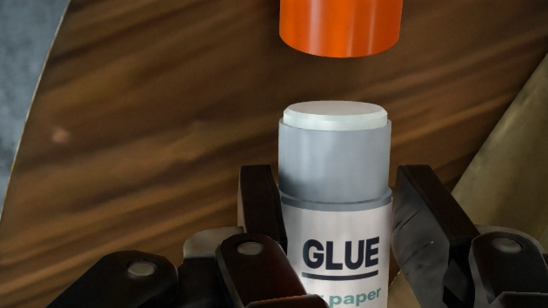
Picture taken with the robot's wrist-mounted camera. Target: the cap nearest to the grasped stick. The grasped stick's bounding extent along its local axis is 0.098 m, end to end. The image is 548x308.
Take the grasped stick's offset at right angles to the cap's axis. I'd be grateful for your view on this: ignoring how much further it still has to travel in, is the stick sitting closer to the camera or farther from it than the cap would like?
closer
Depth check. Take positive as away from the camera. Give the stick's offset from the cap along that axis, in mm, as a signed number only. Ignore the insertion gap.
-17.3
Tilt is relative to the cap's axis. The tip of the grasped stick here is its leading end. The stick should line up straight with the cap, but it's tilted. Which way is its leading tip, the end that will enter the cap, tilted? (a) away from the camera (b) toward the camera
a
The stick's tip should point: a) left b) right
b
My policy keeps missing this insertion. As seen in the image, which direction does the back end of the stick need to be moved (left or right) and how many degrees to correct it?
Left, 2 degrees
